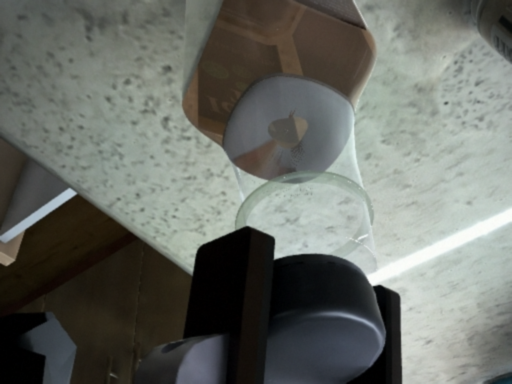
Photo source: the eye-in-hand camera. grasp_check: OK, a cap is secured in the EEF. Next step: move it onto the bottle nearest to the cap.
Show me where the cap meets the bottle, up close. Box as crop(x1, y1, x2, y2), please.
crop(200, 124, 460, 384)
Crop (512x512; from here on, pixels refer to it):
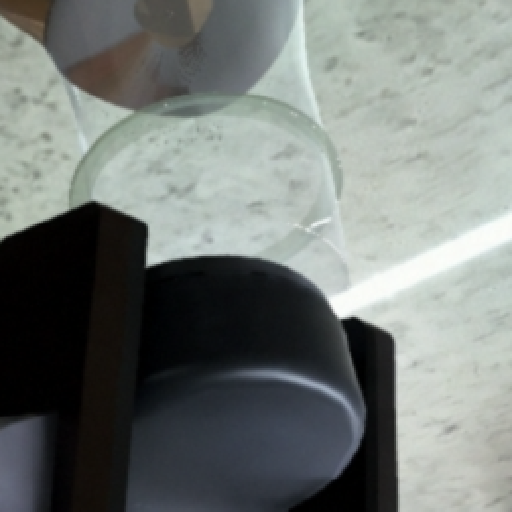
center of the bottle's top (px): (232, 303)
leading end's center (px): (185, 353)
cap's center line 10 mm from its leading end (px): (202, 421)
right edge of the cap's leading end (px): (334, 318)
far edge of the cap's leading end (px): (201, 431)
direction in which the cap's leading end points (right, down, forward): [-0.16, -0.67, 0.72]
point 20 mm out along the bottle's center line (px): (261, 441)
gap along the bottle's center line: 0.39 cm
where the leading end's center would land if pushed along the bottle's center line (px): (181, 329)
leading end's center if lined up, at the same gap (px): (237, 327)
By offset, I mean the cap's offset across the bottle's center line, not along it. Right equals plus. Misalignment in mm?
-7.3 mm
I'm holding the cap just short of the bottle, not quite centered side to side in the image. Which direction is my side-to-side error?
Leftward.
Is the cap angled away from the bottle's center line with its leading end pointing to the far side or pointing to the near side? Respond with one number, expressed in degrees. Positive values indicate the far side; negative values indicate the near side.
-1
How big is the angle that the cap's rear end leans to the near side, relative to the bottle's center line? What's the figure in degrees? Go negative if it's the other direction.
-1
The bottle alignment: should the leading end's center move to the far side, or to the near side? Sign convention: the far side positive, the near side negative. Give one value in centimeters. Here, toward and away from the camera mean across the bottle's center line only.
-0.37
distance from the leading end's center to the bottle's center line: 0.82 cm
